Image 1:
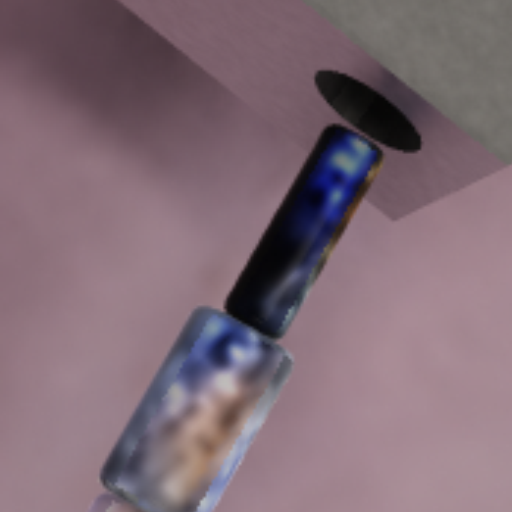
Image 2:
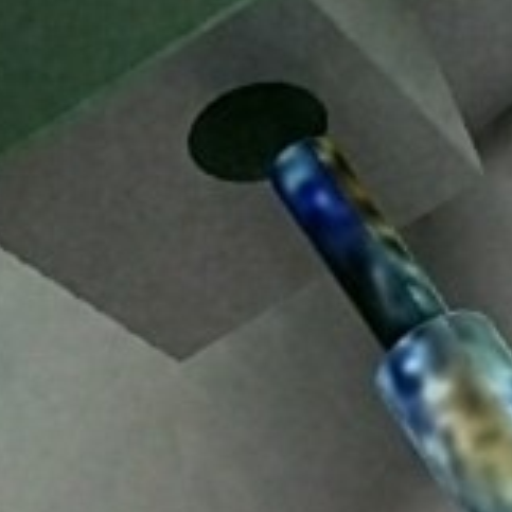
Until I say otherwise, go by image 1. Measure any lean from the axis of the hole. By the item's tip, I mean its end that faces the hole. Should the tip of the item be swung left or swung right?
It should be swung right.
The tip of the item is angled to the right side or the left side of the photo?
It is angled to the left side.
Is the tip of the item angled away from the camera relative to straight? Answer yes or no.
no
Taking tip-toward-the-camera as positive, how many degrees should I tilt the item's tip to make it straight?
-14 degrees
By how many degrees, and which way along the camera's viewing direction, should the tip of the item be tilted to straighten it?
14° away from the camera
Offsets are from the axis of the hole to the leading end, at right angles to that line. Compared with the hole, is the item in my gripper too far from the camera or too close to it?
It's too far from the camera.
